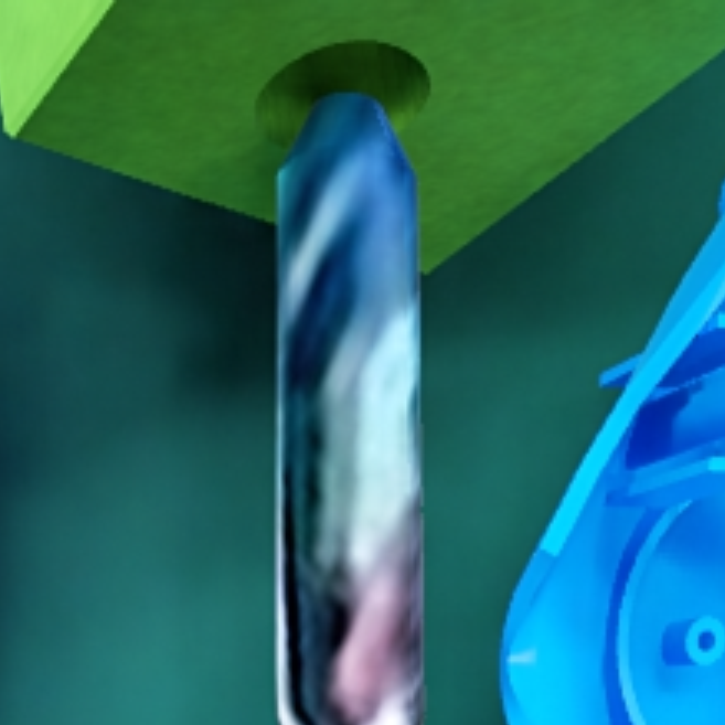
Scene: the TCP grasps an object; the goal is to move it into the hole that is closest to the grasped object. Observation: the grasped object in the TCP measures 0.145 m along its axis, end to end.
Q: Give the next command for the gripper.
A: Swing the object's tail end 8.7° right, pivoting on its leading end. Shift the object 1.9 mm away from the camera. Then push it straight in.
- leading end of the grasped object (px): (347, 109)
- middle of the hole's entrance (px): (342, 102)
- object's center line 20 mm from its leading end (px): (348, 355)
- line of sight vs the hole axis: 57.2°
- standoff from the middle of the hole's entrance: 1.9 mm
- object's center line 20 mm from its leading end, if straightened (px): (383, 349)
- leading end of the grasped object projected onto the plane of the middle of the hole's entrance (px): (343, 86)
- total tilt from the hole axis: 8.7°
